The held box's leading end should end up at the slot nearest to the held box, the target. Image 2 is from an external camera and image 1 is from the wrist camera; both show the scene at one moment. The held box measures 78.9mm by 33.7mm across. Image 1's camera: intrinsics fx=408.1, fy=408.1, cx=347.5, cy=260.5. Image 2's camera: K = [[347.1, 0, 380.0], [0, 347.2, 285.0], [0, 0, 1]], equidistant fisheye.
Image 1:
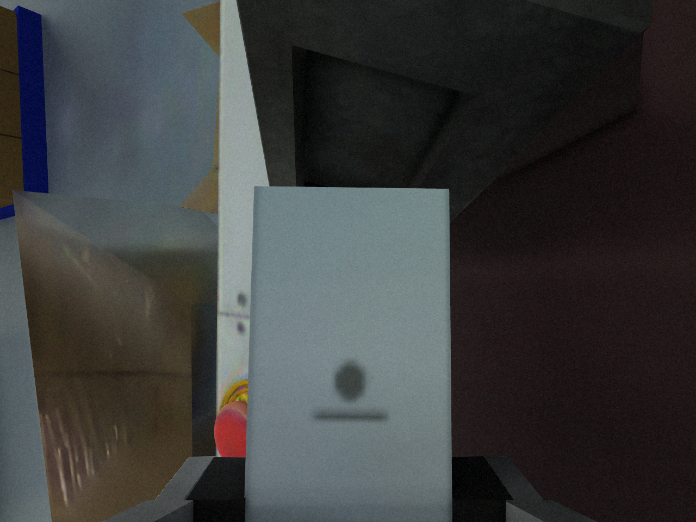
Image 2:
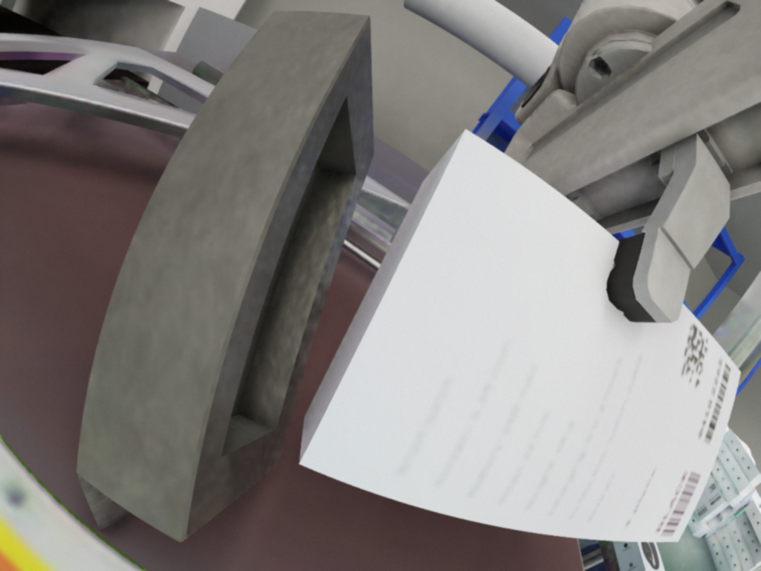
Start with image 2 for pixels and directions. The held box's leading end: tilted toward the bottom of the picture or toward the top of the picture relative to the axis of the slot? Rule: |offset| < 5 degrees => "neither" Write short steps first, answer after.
Leading end at (375, 288)
50 mm back along its center line: (534, 371)
If it were straight, that would be at (566, 338)
The difference has a component of 40.9 px toward the bottom of the picture
At about 3.77 px/mm, that's 40.9 / 3.77 = 10.8 mm
Its back end leans asin(10.8 / 50) = 12° that way, so its leading end points toward the top of the picture
Answer: Up
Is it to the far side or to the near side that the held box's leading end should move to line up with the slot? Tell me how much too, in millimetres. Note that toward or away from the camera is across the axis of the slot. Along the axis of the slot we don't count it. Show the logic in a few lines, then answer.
Image 2: leading end at (375, 288), slot at (302, 276)
Image 1: leading end at (349, 226), slot at (357, 171)
Let g be the gap along the axis, d the offset away from image 2's camera, and s the offset downward in image 2
s ≈ -1.7 mm
In image 2 it looks 17.4 mm out along the axis: 0.96 g + 0.28 d = 17.4
In image 1 it looks 1.4 mm across the axis (right is positive): 0.98 d + 0.2 s = 1.4
Solving: g = 17.6 mm, d = 1.8 mm
Answer: Near side, 1.8 mm
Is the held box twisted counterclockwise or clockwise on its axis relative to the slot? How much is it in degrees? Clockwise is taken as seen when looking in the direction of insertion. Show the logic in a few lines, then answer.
Across its leading end, its midline runs from (302, 435) to (440, 159)
Matched to the slot, that would run from (301, 439) to (437, 164)
So it's rolled about 5° counterclockwise
Answer: Counterclockwise, 5 degrees
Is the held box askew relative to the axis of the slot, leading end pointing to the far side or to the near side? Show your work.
If it were straight, the held box would be seen about 86° from end-on
It's seen about 96° from end-on
Its back end leans 96 - 86 = 10° to the far side, so its leading end points to the near side
Answer: Near side
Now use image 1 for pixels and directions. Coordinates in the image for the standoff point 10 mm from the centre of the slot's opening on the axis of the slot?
(349, 202)
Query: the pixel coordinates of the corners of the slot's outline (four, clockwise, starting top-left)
(291, 45), (477, 95), (389, 232), (296, 208)
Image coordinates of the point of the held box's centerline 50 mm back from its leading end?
(346, 417)
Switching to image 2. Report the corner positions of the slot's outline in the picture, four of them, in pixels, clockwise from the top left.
(346, 95), (356, 174), (276, 429), (221, 457)
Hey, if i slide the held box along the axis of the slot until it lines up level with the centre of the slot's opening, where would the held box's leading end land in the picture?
(306, 270)
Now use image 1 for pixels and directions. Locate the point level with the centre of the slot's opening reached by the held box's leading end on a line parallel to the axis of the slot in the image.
(362, 168)
